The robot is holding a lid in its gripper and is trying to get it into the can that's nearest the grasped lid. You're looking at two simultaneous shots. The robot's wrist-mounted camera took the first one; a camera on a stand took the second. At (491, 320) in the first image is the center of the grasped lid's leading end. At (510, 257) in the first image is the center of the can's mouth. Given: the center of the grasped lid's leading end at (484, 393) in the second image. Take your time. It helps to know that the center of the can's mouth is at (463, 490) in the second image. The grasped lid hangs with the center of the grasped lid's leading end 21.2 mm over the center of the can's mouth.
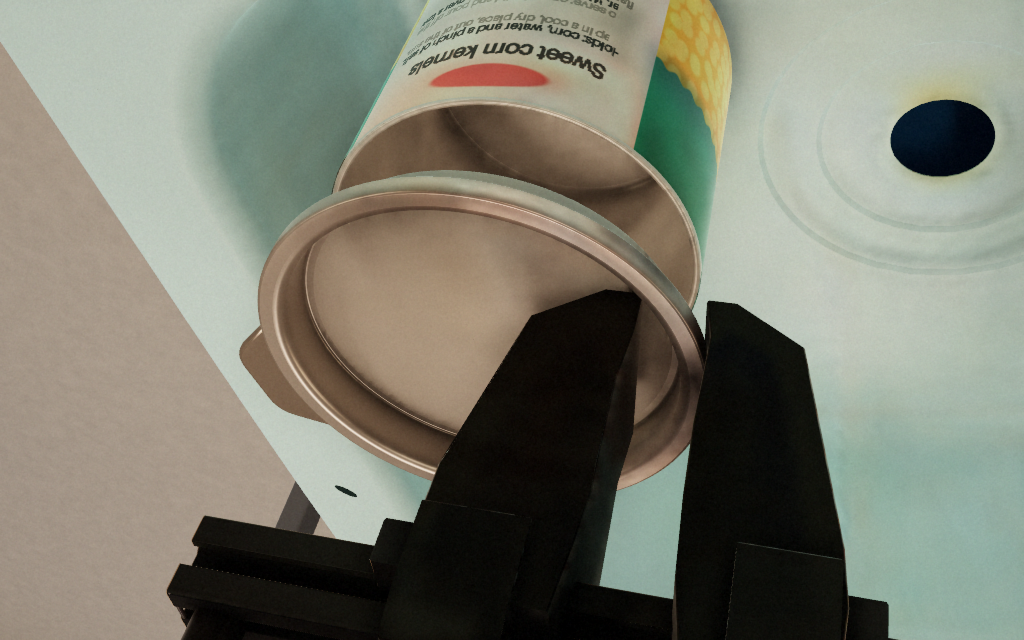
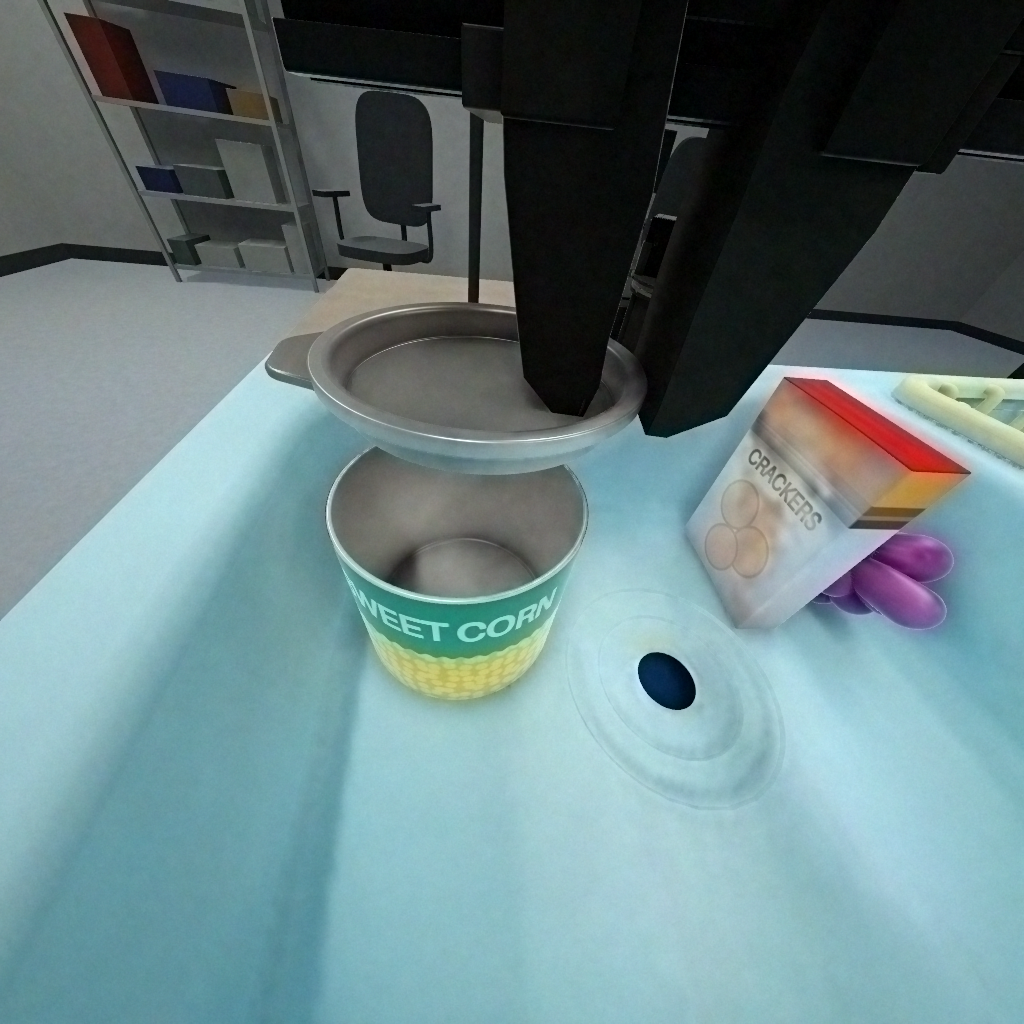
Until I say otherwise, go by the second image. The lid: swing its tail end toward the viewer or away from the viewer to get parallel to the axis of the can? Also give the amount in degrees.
Away, 0.5°
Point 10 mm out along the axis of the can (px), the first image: (496, 301)
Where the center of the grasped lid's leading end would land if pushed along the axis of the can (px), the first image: (524, 222)
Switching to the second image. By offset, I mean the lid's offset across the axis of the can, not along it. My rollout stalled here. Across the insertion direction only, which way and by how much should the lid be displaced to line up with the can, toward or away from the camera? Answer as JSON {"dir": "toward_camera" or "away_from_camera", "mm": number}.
{"dir": "toward_camera", "mm": 7}
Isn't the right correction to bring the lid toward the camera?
Yes
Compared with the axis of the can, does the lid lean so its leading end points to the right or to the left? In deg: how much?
Right, 0.6°
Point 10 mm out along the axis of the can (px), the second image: (464, 456)
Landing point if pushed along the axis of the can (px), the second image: (480, 472)
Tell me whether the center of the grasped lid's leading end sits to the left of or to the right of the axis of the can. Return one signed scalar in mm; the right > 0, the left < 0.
+4
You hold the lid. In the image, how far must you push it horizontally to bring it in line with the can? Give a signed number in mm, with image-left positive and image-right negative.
+4 mm
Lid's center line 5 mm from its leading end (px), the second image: (484, 369)
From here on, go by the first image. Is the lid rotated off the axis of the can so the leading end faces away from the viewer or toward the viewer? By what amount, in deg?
Toward, 0.8°
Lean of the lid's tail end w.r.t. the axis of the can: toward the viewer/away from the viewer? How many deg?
Away, 0.8°
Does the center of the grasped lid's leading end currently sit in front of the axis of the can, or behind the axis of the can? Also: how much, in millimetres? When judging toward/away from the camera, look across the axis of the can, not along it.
In front, 8 mm
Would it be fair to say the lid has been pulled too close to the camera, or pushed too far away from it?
pulled
